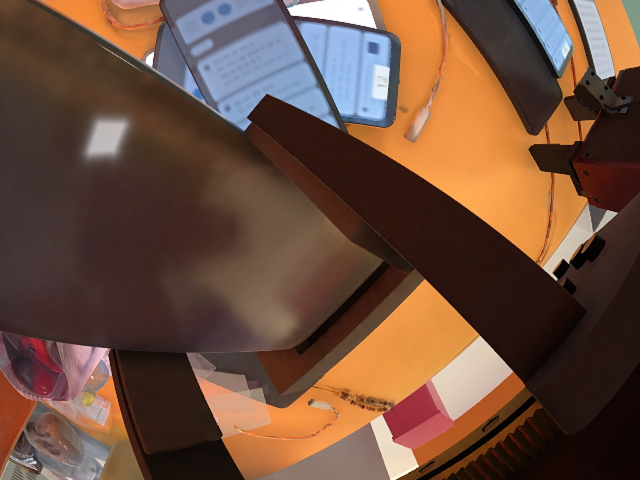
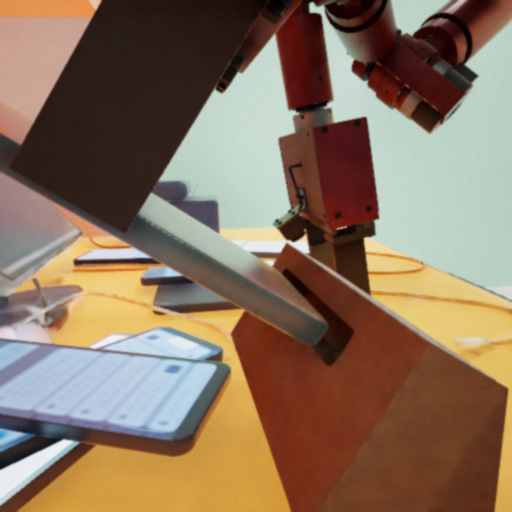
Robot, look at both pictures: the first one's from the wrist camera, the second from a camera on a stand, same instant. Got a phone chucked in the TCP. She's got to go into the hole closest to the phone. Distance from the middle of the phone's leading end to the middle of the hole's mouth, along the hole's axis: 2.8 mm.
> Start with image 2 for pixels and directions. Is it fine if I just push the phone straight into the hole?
Yes. It's lined up and straight, so push it straight in.
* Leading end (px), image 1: (338,298)
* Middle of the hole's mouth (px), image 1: (341,298)
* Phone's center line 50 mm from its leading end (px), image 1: (272,285)
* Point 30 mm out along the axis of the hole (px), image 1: (307,291)
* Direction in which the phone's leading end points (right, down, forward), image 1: [0.52, 0.26, 0.81]
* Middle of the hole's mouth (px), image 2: (302,307)
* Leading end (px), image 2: (296,303)
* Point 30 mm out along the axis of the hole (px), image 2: (237,270)
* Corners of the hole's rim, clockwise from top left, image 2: (285,267), (355,331), (330,370), (270,292)
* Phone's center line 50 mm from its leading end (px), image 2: (185,237)
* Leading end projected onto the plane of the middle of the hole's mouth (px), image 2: (302,307)
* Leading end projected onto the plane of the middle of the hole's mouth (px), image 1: (341,298)
